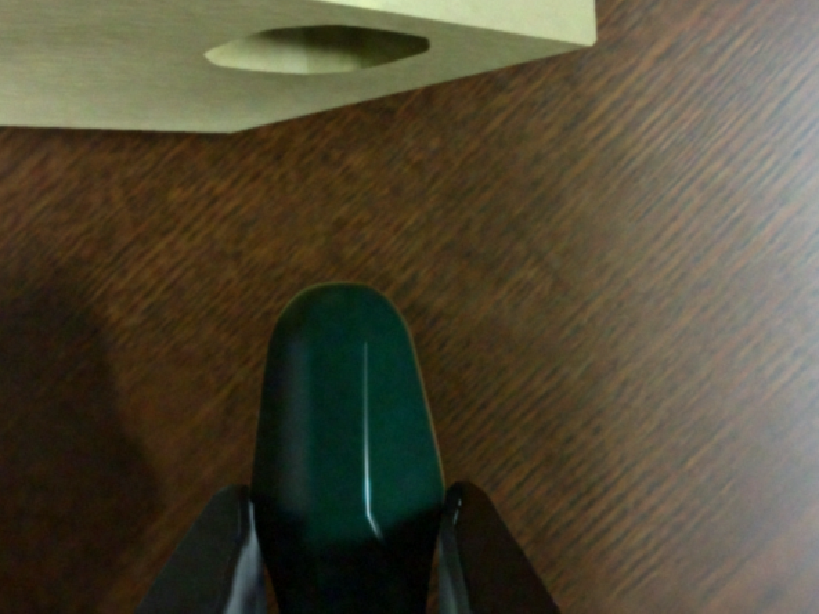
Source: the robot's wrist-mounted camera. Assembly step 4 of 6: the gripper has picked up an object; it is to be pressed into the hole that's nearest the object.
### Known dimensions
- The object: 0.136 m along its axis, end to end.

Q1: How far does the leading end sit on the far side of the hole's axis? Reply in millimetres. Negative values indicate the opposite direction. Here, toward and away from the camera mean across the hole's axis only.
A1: +4
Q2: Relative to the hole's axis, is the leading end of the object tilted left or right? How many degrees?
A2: 1.2° right
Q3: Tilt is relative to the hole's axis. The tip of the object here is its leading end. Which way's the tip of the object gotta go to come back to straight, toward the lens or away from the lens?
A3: Toward
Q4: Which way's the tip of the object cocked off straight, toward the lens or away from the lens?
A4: Away
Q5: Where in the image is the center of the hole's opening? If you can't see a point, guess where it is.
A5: [319, 52]
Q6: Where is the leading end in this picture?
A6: [337, 281]
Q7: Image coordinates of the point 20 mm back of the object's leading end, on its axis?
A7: [347, 467]
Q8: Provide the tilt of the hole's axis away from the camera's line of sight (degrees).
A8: 78.2
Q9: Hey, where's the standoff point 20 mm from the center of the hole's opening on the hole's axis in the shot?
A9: [334, 250]
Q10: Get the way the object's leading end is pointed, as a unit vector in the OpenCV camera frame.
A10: [-0.06, -1.00, 0.01]
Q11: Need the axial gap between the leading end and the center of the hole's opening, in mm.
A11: 23
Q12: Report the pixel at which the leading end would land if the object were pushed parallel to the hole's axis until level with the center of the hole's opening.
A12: [320, 61]
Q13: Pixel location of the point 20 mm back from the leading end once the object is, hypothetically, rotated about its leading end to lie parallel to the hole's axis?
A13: [351, 464]
